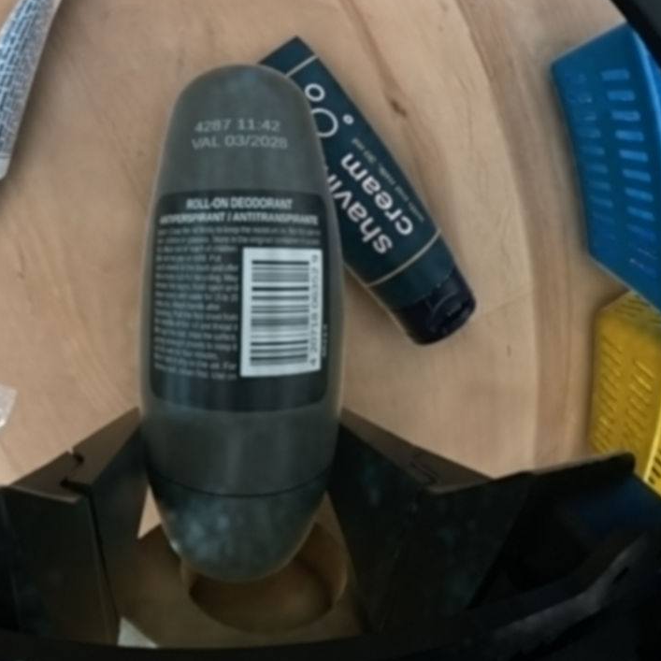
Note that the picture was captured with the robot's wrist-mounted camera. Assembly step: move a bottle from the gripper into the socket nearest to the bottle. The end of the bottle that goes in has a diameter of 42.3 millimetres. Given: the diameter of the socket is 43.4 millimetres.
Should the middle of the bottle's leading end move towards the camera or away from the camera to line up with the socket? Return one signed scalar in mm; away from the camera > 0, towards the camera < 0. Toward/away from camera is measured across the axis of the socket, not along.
-4.5
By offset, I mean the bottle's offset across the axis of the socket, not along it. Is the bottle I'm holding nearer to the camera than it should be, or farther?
It's farther than it should be.
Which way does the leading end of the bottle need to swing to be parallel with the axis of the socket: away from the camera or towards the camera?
away
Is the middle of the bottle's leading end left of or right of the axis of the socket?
left
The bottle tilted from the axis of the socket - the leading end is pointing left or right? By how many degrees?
0°
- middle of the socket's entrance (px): (264, 563)
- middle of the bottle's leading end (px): (235, 543)
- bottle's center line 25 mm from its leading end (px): (238, 463)
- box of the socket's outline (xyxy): [181, 507, 346, 633]
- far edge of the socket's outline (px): (266, 507)
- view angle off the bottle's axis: 50°
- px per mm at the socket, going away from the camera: 2.9
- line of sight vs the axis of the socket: 39°
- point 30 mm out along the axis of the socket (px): (273, 476)
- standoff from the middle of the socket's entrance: 2.2 mm
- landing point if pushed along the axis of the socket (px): (235, 548)
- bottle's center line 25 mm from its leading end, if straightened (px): (238, 471)
